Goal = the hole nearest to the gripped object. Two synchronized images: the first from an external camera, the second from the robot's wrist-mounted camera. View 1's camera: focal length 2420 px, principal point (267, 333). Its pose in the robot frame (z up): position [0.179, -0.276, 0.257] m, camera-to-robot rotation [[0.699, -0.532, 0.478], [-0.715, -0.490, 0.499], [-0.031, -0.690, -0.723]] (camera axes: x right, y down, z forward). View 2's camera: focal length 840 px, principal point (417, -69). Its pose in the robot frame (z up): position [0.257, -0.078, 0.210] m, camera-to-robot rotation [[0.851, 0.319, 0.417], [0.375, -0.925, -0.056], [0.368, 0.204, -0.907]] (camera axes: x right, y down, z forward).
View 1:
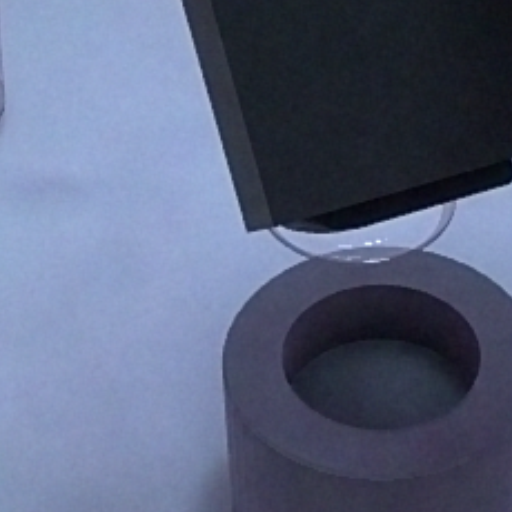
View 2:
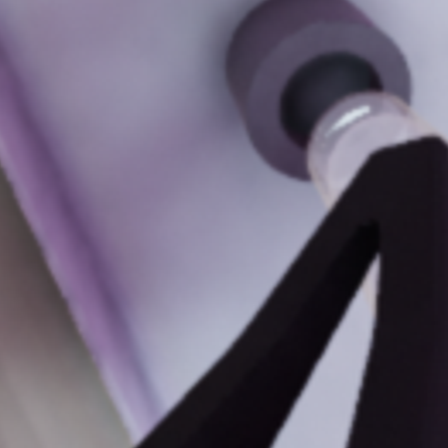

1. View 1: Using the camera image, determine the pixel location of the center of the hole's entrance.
(380, 355)
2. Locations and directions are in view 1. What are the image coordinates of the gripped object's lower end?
(356, 205)
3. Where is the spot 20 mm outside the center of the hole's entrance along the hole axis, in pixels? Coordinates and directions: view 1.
(381, 242)
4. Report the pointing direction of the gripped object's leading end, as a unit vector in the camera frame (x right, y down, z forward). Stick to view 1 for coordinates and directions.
[0.02, 0.72, 0.70]
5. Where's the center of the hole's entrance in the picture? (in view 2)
(332, 103)
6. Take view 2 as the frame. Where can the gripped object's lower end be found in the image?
(361, 143)
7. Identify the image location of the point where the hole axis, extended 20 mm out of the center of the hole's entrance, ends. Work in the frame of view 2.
(358, 139)
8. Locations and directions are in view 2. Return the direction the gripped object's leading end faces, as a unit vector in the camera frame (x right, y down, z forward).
[-0.40, -0.20, 0.89]
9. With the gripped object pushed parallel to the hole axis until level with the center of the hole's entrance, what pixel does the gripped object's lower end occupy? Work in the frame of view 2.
(325, 93)
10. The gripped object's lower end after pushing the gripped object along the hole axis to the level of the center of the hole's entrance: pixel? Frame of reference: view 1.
(357, 358)
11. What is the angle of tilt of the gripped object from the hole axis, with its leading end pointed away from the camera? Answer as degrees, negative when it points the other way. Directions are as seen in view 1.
-2
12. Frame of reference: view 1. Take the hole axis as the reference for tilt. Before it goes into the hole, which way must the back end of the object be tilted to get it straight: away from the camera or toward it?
The back end must be tilted 2° toward the camera.
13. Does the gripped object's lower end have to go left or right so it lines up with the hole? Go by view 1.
Right
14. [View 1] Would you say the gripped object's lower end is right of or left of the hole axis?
Left
